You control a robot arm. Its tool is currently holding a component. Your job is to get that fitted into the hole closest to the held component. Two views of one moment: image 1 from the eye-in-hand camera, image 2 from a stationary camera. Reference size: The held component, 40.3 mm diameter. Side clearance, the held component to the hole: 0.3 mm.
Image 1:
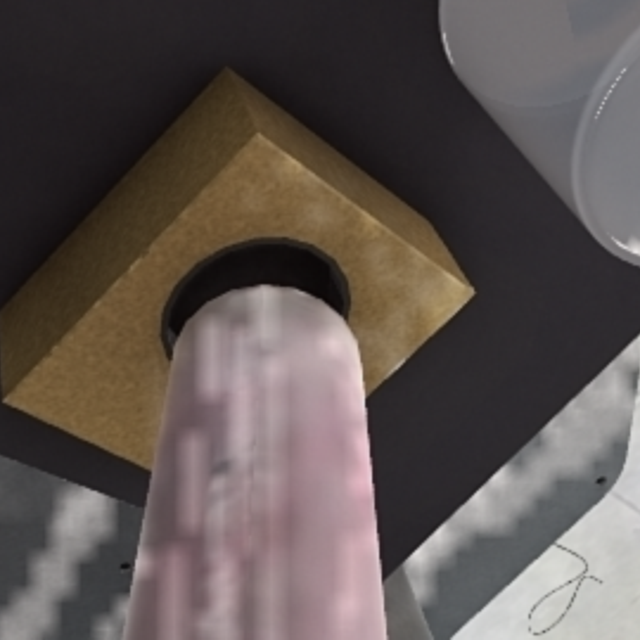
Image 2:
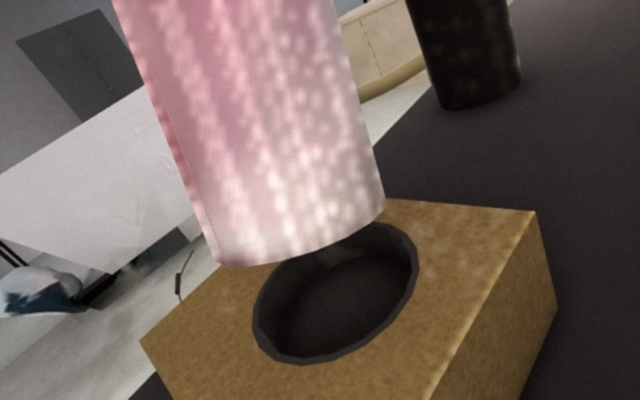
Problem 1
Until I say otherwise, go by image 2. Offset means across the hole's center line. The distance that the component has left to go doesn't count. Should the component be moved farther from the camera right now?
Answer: No
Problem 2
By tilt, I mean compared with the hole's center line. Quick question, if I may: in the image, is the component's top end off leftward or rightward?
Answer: It is off 13.3° rightward.
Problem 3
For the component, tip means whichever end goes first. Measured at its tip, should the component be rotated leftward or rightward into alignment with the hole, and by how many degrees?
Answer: Rightward, 13.3°
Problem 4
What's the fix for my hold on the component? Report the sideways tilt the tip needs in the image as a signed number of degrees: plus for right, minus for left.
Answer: 13.3°
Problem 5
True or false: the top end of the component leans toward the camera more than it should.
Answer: False
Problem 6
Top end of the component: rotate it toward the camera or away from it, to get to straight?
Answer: Toward
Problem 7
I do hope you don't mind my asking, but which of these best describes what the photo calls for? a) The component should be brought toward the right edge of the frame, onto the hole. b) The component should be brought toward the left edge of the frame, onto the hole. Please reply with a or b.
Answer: b
